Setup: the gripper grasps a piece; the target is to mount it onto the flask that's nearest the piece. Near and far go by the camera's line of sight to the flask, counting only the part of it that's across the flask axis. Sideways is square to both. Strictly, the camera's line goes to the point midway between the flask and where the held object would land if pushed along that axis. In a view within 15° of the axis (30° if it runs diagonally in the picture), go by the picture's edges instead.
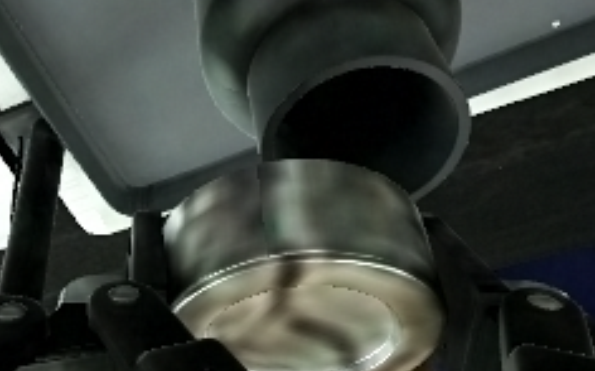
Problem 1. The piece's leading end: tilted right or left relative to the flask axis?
right

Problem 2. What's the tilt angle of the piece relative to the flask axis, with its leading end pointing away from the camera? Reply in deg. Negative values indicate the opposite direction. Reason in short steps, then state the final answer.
If it were straight, the piece would be seen about 46° from end-on
It's seen about 53° from end-on
Its rear end leans 53 - 46 = 7° away from the camera, so its leading end points toward the camera
Final answer: -7
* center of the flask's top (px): (363, 145)
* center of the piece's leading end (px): (286, 247)
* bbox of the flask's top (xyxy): [261, 54, 472, 220]
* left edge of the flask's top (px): (262, 173)
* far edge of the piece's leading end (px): (312, 314)
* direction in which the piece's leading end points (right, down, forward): [0.03, -0.75, 0.66]
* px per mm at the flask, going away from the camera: 3.3
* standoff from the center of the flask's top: 24.3 mm
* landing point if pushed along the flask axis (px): (272, 176)
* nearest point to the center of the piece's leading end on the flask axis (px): (389, 215)
